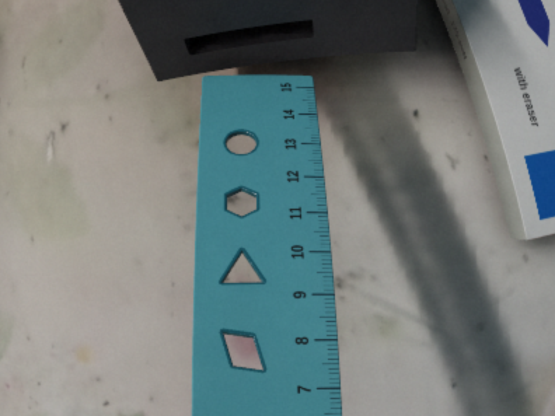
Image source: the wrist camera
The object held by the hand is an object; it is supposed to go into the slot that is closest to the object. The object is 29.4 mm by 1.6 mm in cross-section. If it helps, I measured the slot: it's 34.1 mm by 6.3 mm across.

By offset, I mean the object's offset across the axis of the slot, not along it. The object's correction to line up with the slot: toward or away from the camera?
Toward

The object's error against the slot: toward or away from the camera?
Away

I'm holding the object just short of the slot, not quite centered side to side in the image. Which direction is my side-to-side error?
Rightward.

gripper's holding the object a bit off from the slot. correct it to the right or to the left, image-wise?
to the left

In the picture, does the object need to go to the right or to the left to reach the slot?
It needs to go to the left.

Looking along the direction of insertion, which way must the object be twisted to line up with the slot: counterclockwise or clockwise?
counterclockwise
